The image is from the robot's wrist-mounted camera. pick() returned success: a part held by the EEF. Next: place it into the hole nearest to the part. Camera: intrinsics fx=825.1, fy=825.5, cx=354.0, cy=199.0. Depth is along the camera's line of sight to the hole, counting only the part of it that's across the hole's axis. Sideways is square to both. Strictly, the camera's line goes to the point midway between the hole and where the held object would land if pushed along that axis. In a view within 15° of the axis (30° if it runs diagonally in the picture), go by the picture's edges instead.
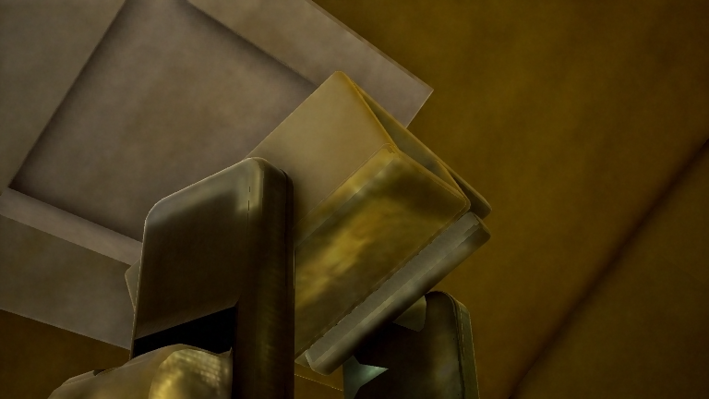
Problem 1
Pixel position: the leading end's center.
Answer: (317, 231)
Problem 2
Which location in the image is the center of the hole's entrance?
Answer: (181, 154)
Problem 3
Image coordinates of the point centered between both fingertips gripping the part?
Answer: (324, 241)
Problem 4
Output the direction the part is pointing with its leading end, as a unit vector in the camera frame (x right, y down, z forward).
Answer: [-0.38, -0.63, 0.67]
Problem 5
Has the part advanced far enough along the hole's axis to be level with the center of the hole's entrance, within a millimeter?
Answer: No
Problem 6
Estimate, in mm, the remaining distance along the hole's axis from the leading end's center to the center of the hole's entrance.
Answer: 24.3 mm
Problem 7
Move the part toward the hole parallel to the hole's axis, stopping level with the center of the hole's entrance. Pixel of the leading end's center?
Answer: (263, 164)
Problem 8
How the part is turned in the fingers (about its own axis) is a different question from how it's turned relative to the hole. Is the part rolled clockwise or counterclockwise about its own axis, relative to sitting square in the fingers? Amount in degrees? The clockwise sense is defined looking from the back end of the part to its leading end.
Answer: 1° counterclockwise
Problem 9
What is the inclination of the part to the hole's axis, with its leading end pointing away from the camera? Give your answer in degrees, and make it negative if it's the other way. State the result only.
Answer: -9
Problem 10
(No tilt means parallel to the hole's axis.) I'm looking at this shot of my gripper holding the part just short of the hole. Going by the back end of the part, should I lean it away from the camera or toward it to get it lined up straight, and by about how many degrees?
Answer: Toward the camera, 9°
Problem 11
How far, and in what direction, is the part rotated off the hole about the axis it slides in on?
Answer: 7 degrees clockwise
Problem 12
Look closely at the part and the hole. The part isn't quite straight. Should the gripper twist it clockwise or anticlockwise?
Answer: anticlockwise
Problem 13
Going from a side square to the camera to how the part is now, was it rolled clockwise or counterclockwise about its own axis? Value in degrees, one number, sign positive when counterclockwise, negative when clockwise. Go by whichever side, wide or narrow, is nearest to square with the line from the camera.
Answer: 21
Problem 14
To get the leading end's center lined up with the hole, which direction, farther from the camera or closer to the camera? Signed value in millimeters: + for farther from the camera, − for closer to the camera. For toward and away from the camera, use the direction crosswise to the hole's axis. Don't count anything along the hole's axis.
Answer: -11.2
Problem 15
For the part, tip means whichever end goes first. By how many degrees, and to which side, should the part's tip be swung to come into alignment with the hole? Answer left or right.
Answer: 7 degrees, left
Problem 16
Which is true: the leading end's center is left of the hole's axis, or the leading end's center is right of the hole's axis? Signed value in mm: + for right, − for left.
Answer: 10.5
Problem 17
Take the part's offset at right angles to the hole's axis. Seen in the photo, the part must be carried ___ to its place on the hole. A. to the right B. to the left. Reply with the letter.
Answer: B
